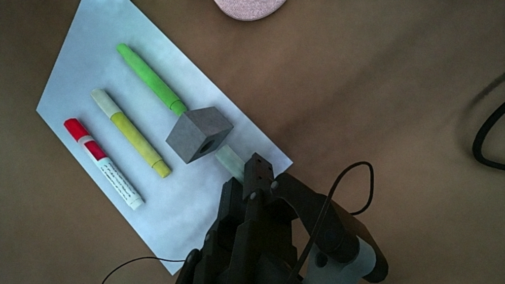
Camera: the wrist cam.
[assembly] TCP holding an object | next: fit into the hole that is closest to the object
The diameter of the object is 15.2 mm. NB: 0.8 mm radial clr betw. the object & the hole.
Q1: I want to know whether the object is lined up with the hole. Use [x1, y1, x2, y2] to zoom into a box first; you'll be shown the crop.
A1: [170, 90, 270, 190]
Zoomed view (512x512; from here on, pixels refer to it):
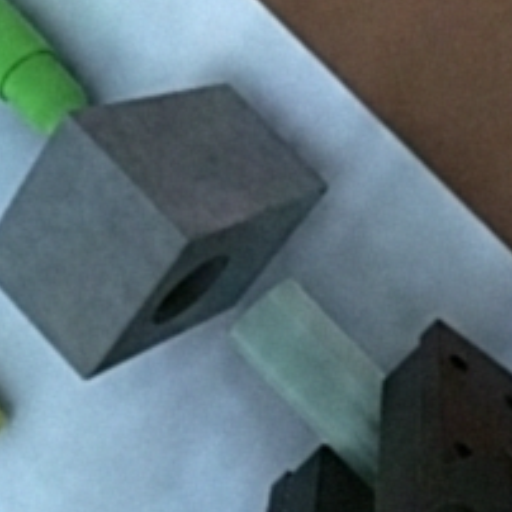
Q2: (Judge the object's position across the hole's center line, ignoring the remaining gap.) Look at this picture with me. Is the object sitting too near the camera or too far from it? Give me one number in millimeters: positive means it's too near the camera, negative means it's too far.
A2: -9.5 mm
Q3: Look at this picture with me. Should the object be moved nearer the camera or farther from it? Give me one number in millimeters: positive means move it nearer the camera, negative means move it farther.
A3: +9.5 mm
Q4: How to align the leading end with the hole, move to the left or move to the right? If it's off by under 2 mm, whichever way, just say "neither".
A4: left
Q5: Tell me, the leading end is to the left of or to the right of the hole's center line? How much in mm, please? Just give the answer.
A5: right, 6.3 mm
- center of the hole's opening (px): (191, 289)
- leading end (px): (259, 308)
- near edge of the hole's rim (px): (181, 280)
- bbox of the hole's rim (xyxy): [151, 254, 228, 324]
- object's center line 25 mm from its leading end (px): (358, 411)
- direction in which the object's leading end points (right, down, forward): [-0.70, -0.71, 0.09]
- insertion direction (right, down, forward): [-0.70, -0.71, 0.12]
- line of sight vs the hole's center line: 75 degrees
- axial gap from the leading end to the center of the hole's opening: 8.5 mm
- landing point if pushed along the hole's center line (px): (227, 274)
